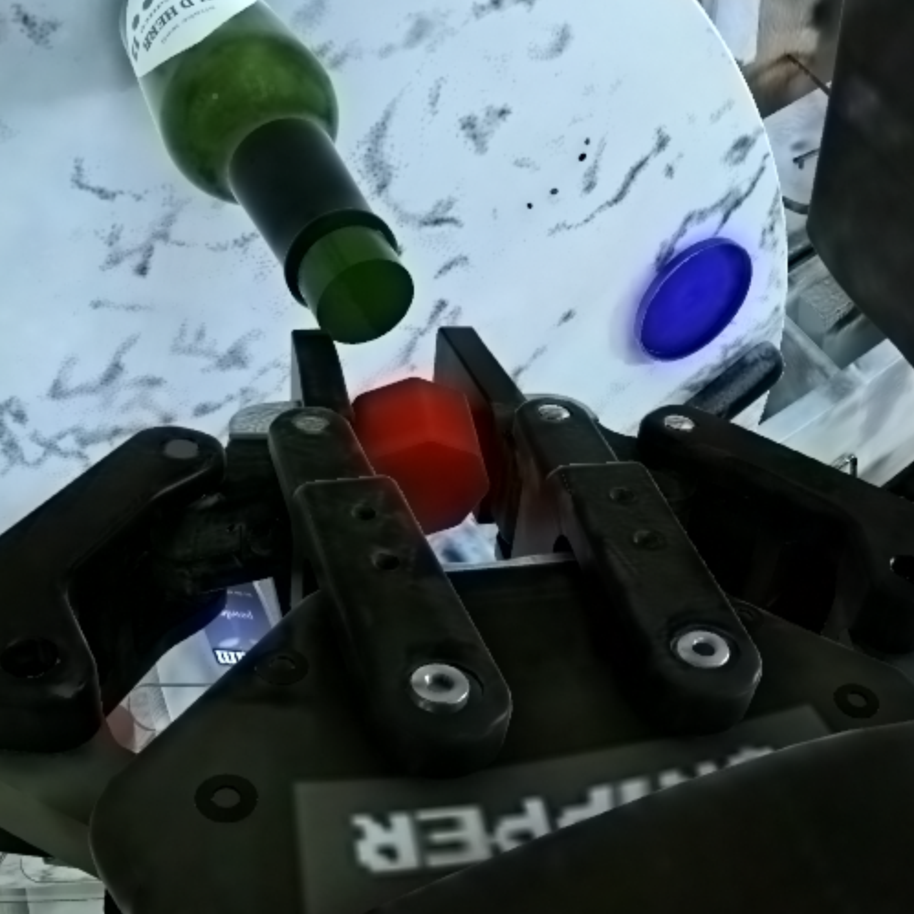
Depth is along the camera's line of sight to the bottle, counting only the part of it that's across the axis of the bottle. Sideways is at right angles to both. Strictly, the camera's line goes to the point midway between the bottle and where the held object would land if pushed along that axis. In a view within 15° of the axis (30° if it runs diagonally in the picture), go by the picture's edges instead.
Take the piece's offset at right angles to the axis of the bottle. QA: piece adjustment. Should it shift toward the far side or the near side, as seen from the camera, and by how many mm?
Near side, 2.3 mm
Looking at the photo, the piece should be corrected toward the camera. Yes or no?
Yes
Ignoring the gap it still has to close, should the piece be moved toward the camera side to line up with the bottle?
Yes
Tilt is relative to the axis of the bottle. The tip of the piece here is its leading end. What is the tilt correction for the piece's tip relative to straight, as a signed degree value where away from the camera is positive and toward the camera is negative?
-9°
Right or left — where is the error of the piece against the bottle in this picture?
Left
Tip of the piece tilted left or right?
Right
